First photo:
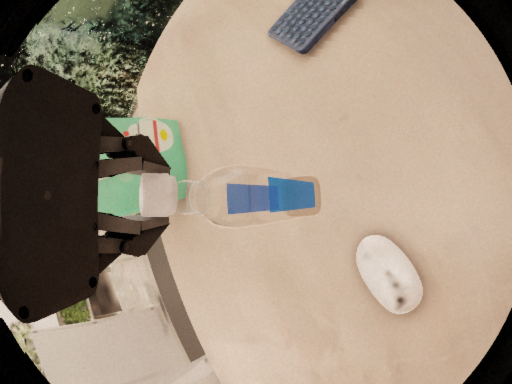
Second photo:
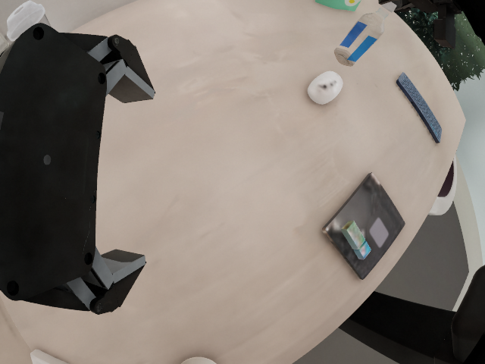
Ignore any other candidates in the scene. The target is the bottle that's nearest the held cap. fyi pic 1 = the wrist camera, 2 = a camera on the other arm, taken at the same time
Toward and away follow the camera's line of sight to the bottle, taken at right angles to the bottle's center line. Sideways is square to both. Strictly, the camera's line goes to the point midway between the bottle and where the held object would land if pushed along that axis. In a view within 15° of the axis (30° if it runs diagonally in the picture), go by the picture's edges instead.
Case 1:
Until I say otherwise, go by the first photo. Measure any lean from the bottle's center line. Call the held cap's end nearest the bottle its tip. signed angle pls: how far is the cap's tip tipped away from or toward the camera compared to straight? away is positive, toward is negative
-14°
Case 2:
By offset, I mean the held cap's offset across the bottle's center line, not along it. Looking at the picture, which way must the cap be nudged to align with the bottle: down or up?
Down
